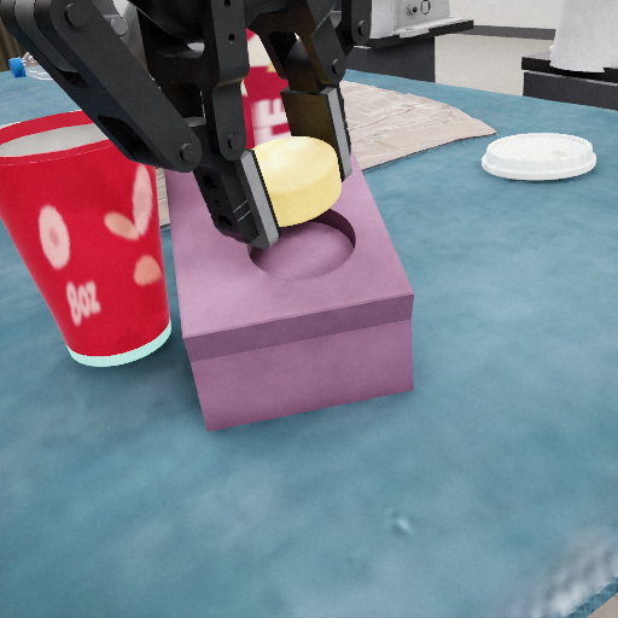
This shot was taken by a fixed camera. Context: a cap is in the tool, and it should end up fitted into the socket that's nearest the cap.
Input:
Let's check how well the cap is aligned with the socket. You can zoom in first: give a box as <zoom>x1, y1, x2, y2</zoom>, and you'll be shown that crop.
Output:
<zoom>220, 140, 440, 360</zoom>
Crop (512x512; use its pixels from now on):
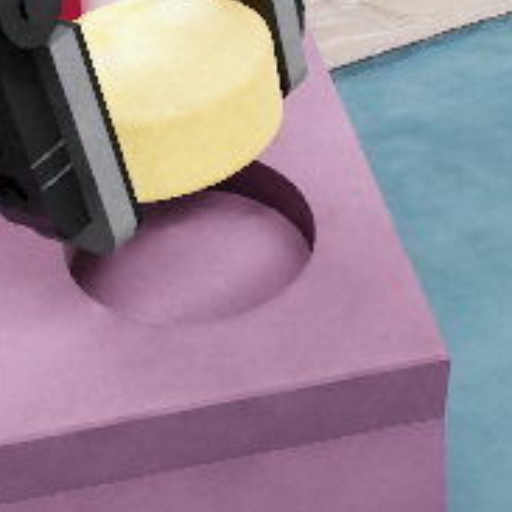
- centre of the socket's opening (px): [188, 232]
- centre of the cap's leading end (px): [166, 138]
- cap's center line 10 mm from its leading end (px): [154, 85]
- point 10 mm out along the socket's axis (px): [185, 189]
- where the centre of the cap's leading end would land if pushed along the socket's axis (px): [173, 226]
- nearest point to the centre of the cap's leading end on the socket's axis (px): [182, 144]

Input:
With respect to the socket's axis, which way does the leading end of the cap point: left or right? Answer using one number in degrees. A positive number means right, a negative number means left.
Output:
7

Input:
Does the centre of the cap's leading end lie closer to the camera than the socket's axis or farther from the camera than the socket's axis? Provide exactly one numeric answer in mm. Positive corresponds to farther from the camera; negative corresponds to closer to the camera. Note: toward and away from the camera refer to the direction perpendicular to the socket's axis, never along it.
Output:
2

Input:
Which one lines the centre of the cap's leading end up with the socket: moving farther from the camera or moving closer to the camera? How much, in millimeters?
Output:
2 mm closer

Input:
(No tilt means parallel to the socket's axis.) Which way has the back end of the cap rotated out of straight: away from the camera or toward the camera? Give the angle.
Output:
Away from the camera, 7°

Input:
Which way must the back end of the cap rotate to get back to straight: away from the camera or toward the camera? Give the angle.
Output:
Toward the camera, 7°
